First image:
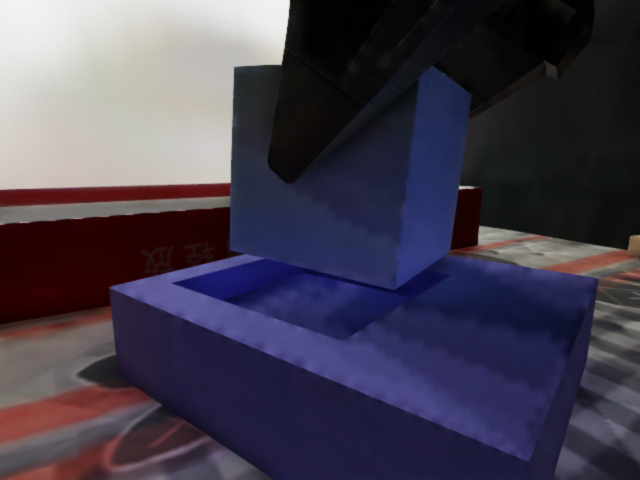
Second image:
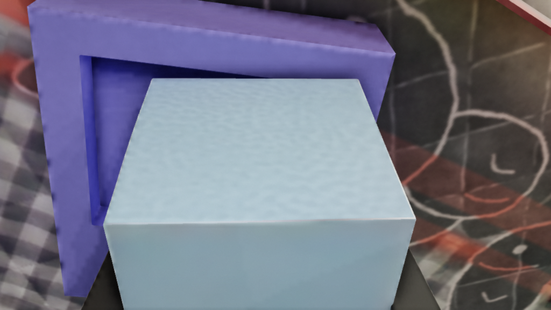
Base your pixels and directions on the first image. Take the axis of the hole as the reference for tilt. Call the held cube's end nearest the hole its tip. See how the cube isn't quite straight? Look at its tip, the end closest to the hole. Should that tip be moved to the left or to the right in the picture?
Right

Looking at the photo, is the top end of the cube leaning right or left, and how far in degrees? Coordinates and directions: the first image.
Right, 3.7°

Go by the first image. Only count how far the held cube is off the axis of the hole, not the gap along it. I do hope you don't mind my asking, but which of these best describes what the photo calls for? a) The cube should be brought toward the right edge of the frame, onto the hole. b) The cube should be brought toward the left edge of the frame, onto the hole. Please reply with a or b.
b

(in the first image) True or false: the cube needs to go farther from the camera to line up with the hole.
False

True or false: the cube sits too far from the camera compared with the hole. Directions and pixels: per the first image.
True
